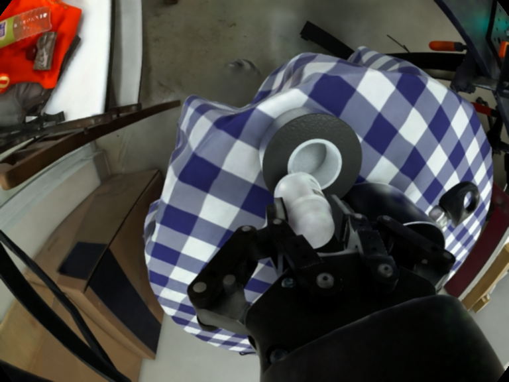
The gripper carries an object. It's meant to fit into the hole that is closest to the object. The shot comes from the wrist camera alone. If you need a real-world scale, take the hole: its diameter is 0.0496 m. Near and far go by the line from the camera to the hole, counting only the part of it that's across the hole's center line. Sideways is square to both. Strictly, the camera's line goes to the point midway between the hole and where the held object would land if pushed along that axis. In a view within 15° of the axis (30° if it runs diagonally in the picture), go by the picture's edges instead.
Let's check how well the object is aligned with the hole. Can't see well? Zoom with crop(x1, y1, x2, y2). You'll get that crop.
crop(200, 100, 410, 310)
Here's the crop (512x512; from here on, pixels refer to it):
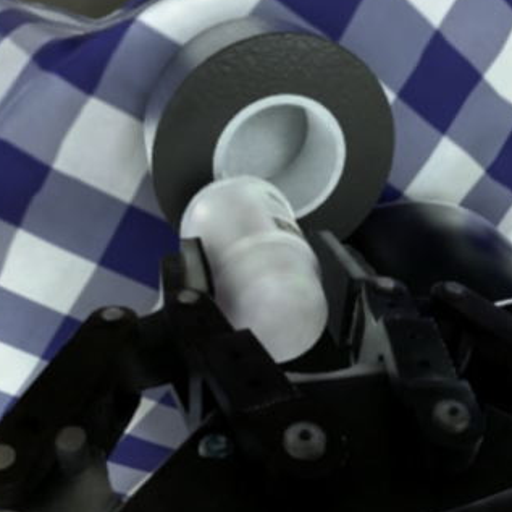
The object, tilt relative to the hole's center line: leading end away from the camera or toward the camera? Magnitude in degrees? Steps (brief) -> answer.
Leading end at (237, 231)
50 mm back along its center line: (265, 289)
If it were straight, that would be at (270, 313)
The difference has a component of 21.5 px toward the camera
At about 2.41 px/mm, that's 21.5 / 2.41 = 8.9 mm
Its rear end leans asin(8.9 / 50) = 10° that way, so its leading end points away from the camera
So: 10 deg away
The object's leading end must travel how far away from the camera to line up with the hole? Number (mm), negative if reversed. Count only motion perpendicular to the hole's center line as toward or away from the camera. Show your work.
Leading end at (237, 231), hole at (281, 162)
Gap along the axis ≈ 16.2 mm
Pushed straight in, it lands at (229, 211)
Its miss has a component of 16.5 px away from the camera
Scale that way ≈ 2.11 px/mm
Offset = 16.5 / 2.11 = 7.8 mm
So: -7.8
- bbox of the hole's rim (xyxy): [222, 103, 337, 215]
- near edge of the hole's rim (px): (254, 112)
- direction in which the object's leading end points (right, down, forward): [0.02, -0.34, 0.94]
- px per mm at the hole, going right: 2.4
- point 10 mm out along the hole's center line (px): (288, 172)
